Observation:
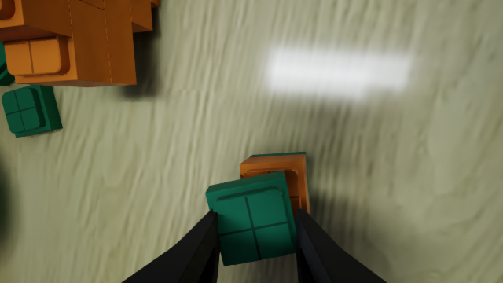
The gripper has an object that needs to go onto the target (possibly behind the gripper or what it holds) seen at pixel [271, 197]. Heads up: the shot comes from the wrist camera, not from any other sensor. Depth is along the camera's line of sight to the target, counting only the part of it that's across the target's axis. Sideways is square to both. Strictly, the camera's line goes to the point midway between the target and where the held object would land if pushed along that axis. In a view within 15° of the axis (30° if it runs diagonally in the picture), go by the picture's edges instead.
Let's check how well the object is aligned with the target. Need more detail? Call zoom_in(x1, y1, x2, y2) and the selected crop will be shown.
zoom_in(190, 113, 360, 283)
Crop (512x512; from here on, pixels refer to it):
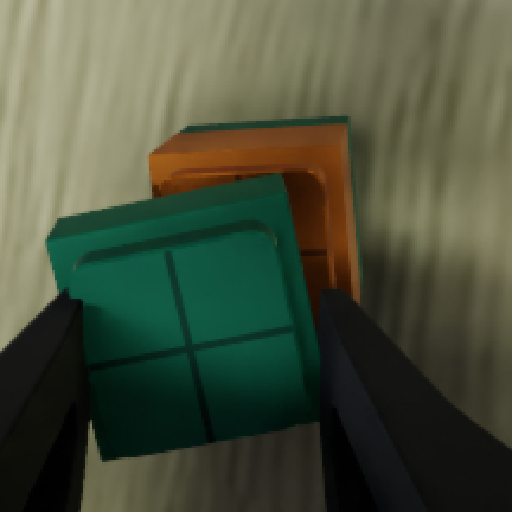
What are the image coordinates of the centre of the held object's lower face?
[192, 302]
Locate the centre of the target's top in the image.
[245, 254]
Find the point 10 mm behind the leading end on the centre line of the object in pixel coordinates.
[191, 333]
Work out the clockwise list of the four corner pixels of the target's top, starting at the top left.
[155, 175], [323, 167], [338, 335], [172, 335]
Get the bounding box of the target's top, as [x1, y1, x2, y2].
[155, 167, 338, 335]
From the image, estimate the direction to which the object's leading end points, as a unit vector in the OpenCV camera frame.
[0.03, -0.16, 0.99]
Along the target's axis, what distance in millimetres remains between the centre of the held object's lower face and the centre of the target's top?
17.5 mm
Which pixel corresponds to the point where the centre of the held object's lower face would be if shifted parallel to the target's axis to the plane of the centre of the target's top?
[217, 261]
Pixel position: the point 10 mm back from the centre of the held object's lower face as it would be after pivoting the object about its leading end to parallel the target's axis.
[175, 330]
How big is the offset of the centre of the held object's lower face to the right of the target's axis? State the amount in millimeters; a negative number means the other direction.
-3.3
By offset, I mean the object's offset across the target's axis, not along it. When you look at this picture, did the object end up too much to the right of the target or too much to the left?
left
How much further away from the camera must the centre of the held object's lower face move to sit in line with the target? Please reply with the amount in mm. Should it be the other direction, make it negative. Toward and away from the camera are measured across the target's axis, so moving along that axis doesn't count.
-3.4
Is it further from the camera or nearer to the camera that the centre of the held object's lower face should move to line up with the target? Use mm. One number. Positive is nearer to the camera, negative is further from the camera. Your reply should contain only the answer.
3.4
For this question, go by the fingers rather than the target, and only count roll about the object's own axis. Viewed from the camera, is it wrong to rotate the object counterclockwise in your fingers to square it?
Yes
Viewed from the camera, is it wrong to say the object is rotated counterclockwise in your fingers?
No
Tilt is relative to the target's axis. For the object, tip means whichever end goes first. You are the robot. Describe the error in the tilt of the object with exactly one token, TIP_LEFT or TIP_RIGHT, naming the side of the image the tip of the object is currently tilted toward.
TIP_LEFT
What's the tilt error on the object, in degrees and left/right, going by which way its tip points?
11° left
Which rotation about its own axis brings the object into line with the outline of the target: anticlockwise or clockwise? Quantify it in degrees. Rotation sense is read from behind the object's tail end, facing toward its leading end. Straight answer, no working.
clockwise, 6 degrees
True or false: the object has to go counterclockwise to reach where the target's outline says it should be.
False.
